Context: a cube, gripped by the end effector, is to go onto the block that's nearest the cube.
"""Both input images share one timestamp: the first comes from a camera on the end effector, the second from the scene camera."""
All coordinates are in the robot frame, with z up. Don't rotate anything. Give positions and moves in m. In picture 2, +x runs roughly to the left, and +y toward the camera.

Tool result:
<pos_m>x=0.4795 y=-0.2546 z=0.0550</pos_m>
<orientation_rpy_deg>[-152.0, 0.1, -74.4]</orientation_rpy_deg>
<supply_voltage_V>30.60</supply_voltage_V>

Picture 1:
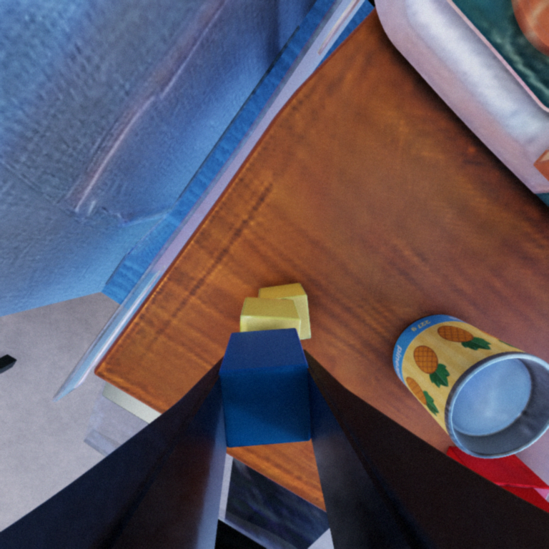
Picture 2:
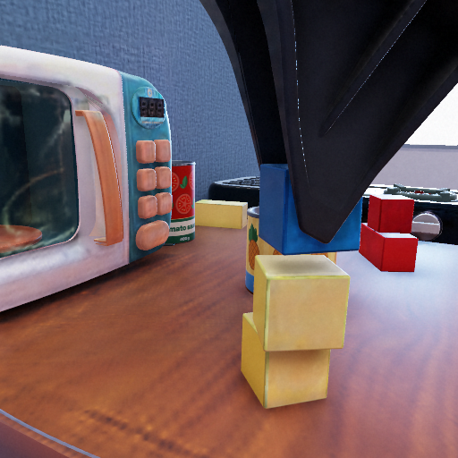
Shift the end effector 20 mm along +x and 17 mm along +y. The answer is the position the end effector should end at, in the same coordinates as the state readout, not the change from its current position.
x=0.4995 y=-0.2376 z=0.0550
